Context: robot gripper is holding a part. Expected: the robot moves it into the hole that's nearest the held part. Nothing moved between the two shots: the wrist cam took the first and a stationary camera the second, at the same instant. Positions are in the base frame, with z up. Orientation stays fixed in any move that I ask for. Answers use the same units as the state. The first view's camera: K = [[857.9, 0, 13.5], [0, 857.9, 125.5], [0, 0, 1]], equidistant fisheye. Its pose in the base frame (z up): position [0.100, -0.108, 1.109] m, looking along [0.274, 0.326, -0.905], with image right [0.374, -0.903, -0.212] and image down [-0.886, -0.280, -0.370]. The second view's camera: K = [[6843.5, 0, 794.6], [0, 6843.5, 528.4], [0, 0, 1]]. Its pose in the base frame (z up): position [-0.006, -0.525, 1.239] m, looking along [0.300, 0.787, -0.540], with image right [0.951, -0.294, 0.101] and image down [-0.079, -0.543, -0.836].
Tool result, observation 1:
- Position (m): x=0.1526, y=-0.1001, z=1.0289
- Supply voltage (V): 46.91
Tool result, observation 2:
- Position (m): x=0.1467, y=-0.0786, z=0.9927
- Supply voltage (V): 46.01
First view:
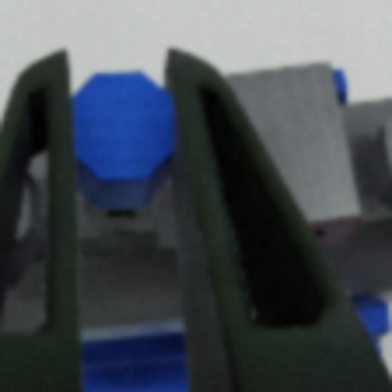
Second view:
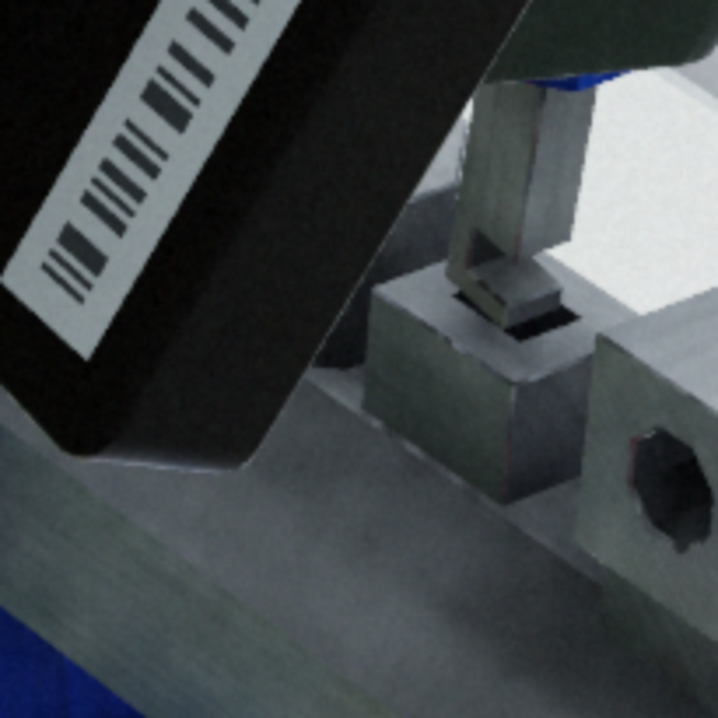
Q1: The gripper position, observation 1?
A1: x=0.1526, y=-0.1001, z=1.0289
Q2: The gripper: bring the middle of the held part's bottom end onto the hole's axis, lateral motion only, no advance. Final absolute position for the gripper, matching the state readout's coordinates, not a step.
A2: x=0.1489, y=-0.0760, z=0.9927
